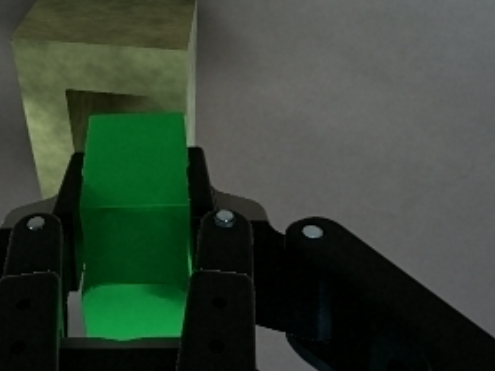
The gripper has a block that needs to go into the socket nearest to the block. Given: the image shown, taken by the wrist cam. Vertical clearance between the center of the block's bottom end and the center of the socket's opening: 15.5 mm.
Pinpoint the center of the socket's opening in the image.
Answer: [112, 154]
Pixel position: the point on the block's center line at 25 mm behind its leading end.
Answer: [140, 242]
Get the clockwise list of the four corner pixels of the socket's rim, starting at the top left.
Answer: [64, 88], [149, 96], [154, 212], [81, 202]
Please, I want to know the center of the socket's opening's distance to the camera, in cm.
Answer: 21.0 cm
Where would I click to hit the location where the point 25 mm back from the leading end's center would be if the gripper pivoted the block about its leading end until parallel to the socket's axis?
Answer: [127, 242]
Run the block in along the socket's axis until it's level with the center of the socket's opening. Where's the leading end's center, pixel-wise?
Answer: [148, 147]
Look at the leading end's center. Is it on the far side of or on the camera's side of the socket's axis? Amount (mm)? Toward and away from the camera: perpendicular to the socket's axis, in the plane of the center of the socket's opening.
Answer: 9 mm to the camera's side
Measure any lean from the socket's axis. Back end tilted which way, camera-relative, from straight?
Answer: Toward the camera.
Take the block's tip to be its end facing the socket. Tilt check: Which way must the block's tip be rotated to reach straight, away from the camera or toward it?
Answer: The tip must be rotated 3° toward the camera.
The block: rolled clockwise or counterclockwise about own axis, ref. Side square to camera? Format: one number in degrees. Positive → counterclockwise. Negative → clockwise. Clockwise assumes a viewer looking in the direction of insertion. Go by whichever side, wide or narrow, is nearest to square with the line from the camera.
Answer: 3
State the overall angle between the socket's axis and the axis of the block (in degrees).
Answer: 10
